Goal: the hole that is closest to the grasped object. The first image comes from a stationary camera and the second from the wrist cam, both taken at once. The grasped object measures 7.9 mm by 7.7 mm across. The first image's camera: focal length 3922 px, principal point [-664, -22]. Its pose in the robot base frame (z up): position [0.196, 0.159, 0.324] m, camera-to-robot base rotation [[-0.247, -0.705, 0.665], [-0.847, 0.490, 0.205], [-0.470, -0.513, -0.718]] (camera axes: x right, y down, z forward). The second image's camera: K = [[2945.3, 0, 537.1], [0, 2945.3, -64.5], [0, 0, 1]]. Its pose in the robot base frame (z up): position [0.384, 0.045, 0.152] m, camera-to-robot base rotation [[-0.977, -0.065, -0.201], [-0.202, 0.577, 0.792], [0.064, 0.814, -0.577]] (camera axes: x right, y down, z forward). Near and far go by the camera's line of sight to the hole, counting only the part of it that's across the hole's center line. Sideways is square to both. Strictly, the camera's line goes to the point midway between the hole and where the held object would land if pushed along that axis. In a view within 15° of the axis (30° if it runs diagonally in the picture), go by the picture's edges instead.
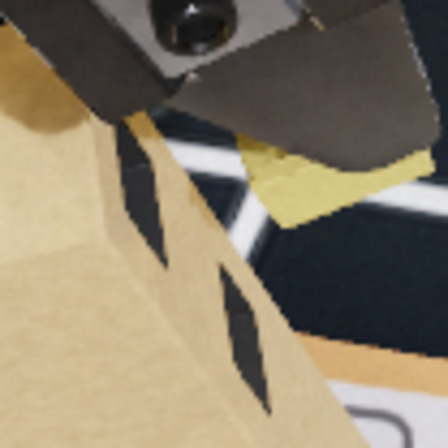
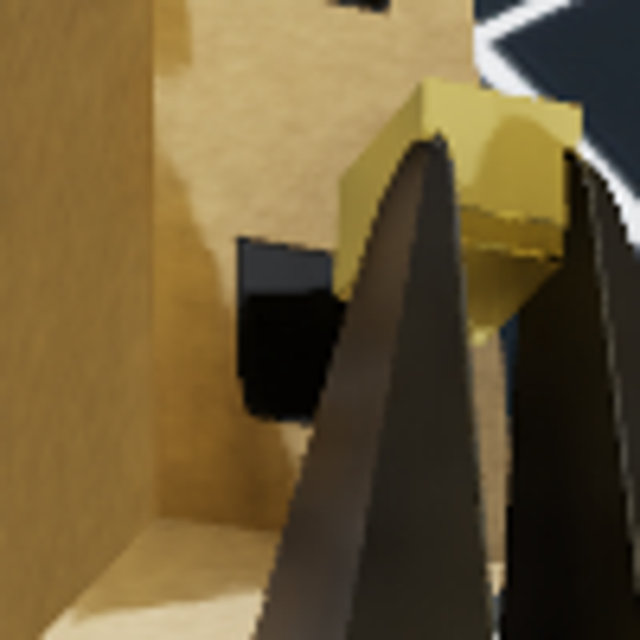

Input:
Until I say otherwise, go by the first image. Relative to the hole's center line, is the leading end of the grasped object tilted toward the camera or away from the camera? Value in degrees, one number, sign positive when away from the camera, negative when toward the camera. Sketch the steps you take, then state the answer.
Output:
If it were straight, the grasped object would be seen about 79° from end-on
It's seen about 77° from end-on
Its back end leans 79 - 77 = 2° toward the camera, so its leading end points away from the camera
So: 2
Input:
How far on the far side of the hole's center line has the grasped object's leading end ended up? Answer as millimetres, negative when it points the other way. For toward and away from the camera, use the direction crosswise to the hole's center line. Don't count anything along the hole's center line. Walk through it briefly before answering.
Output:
The first image: leading end at [251, 162], hole at [139, 186]
The second image: leading end at [410, 265], hole at [327, 338]
Let g be the gap along the axis, d the offset away from the first image's camera, and s the offset downward in the first image
s ≈ 0.4 mm
In the first image it looks 8.2 mm out along the axis: 0.98 g + 0.21 d = 8.2
In the second image it looks 0.5 mm across the axis (right is positive): -0.95 d + 0.31 s = 0.5
Solving: g = 8.5 mm, d = -0.4 mm
So: -0.4
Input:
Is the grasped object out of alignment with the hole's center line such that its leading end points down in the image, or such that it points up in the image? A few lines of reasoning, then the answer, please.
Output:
Leading end at [251, 162]
10 mm back along its center line: [381, 111]
If it were straight, that would be at [387, 126]
The difference has a component of 17.0 px up in the image
At about 14.05 px/mm, that's 17.0 / 14.05 = 1.2 mm
Its back end leans asin(1.2 / 10) = 7° that way, so its leading end points down in the image
So: down
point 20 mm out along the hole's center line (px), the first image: [407, 115]
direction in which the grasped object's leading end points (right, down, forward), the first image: [-0.83, 0.39, 0.40]
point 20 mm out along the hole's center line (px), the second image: [510, 145]
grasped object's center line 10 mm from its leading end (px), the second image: [489, 181]
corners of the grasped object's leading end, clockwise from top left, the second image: [338, 178], [484, 205], [484, 352], [333, 328]
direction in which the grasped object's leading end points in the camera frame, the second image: [-0.40, 0.47, 0.79]
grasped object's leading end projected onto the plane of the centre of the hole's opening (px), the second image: [337, 342]
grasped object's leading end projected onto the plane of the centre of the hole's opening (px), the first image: [139, 192]
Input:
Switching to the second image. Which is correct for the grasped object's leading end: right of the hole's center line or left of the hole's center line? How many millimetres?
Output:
right, 0.5 mm
